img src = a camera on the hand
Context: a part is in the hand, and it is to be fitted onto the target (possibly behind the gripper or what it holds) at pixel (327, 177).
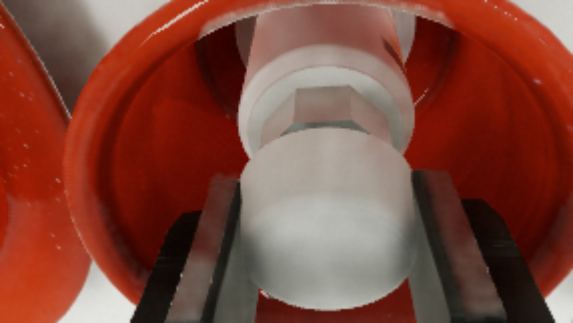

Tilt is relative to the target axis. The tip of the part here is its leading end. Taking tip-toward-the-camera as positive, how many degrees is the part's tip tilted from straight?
6 degrees
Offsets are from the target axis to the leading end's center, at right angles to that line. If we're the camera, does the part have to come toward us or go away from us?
toward us
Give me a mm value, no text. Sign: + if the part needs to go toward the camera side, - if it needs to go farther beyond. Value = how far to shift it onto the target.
1.5
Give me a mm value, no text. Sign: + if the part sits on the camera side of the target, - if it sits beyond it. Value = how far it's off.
-1.5
